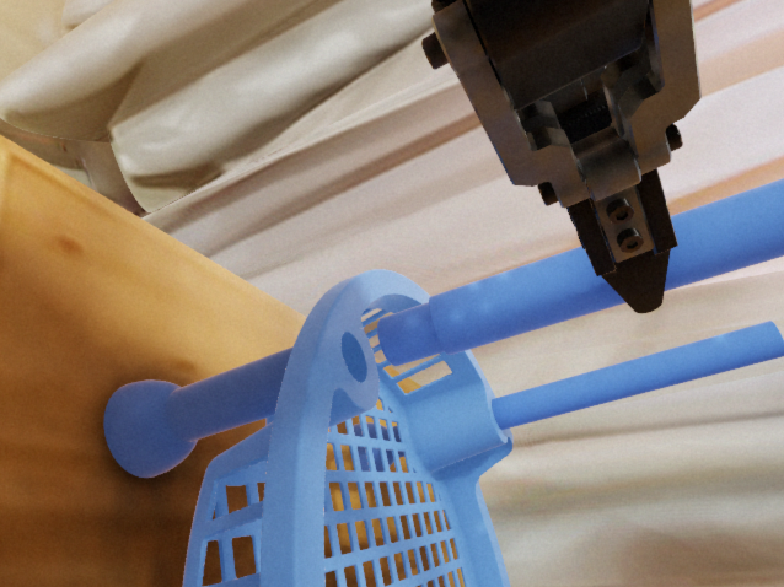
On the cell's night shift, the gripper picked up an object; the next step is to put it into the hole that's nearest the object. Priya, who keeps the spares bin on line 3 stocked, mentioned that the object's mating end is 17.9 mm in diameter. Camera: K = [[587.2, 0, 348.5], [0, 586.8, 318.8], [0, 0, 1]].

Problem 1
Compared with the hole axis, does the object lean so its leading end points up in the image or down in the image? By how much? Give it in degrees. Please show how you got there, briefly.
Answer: Leading end at [386, 342]
50 mm back along its center line: [526, 298]
If it were straight, that would be at [524, 295]
The difference has a component of 3.8 px down in the image
At about 3.09 px/mm, that's 3.8 / 3.09 = 1.2 mm
Its tail end leans asin(1.2 / 50) = 1° that way, so its leading end points up in the image
=> Up, 1 degree
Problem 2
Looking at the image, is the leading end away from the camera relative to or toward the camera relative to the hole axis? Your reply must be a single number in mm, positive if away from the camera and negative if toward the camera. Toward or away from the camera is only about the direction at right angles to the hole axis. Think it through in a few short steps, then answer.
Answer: Leading end at [386, 342], hole at [354, 357]
Gap along the axis ≈ 12.2 mm
Pushed straight in, it lands at [356, 353]
Its miss has a component of 3.2 px away from the camera
Scale that way ≈ 1.06 px/mm
Offset = 3.2 / 1.06 = 3.0 mm
=> 3.0
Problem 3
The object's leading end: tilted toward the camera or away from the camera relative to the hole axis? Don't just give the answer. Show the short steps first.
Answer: If it were straight, the object would be seen about 71° from end-on
It's seen about 74° from end-on
Its tail end leans 74 - 71 = 3° away from the camera, so its leading end points toward the camera
=> Toward
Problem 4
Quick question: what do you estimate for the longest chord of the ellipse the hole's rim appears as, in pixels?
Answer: 52 px
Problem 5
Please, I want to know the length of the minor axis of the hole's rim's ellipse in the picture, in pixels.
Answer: 20 px
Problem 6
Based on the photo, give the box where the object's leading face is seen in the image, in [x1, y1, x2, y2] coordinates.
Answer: [375, 318, 396, 367]
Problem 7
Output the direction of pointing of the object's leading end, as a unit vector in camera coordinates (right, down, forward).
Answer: [-0.89, 0.30, 0.33]
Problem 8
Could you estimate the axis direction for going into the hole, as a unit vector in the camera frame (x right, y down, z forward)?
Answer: [-0.87, 0.32, 0.37]
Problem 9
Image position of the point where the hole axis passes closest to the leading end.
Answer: [384, 346]
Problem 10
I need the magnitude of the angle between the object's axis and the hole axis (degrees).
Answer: 3 degrees
